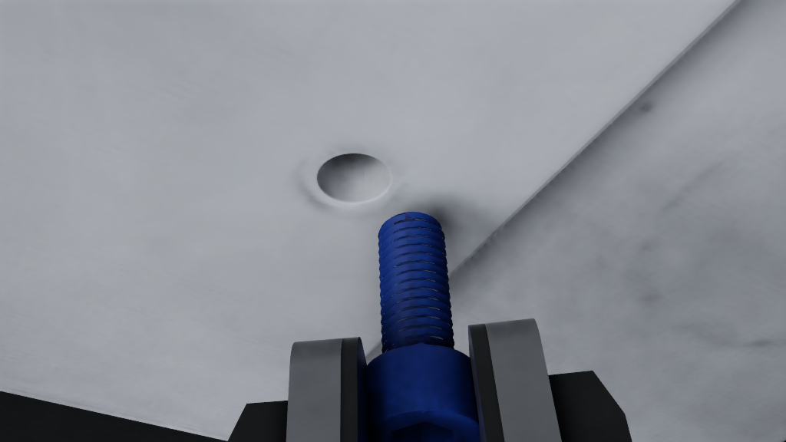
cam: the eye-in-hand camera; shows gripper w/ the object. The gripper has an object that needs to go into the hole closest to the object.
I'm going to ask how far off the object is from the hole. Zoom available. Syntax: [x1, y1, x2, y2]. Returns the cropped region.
[190, 72, 560, 442]
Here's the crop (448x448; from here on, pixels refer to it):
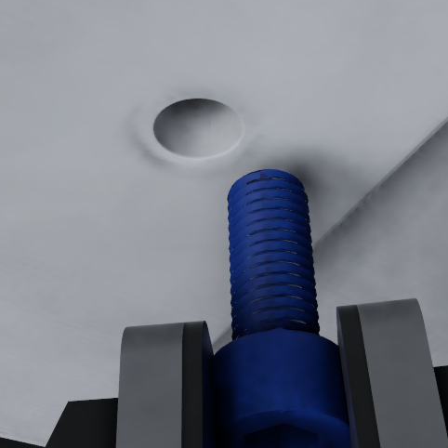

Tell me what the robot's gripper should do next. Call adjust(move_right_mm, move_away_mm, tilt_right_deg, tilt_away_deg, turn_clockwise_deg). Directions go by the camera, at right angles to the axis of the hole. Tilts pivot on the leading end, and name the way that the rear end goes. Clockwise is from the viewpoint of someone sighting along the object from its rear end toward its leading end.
adjust(-6.9, -4.2, -1, 1, 0)
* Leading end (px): (267, 195)
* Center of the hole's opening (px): (198, 130)
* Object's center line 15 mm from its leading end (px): (275, 319)
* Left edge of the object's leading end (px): (227, 196)
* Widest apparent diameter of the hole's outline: 88 px
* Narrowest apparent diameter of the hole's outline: 59 px
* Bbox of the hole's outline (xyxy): [154, 100, 242, 158]
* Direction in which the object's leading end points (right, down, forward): [-0.03, -0.76, 0.65]
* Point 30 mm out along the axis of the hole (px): (196, 392)
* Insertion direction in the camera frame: [-0.02, -0.77, 0.64]
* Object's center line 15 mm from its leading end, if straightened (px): (272, 320)
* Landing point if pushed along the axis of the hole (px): (265, 155)
